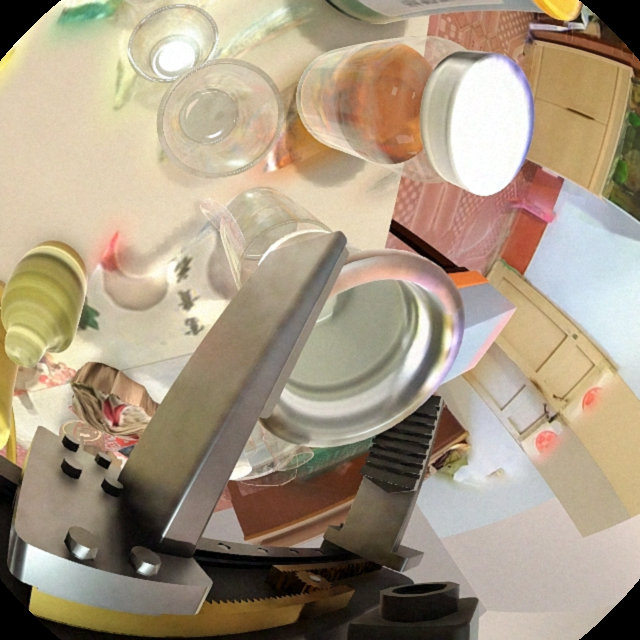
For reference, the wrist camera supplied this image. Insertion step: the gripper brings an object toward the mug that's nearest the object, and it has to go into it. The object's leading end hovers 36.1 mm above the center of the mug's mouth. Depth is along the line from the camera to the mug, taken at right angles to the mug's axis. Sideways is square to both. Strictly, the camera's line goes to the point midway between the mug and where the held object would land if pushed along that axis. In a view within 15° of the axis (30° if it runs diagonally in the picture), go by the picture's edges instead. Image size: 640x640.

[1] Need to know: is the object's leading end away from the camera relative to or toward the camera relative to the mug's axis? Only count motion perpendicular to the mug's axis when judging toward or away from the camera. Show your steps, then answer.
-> Leading end at x=307, y=280, mug at x=292, y=271
Gap along the axis ≈ 36.1 mm
Pushed straight in, it lands at x=283, y=248
Its miss has a component of 24.1 px toward the camera
Scale that way ≈ 1.27 px/mm
Offset = 24.1 / 1.27 = 19.0 mm
Answer: toward
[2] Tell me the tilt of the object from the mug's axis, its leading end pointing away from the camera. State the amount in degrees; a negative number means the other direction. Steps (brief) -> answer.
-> Leading end at x=307, y=280
50 mm back along its center line: x=344, y=334
If it were straight, that would be at x=357, y=350
The difference has a component of 17.3 px toward the camera
At about 1.4 px/mm, that's 17.3 / 1.4 = 12.4 mm
Its tail end leans asin(12.4 / 50) = 14° that way, so its leading end points away from the camera
Answer: 14
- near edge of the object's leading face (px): x=278, y=238
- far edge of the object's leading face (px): x=331, y=316
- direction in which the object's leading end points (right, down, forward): [-0.31, -0.50, 0.81]
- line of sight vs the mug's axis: 39°
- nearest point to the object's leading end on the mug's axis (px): x=315, y=305
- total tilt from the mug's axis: 14°
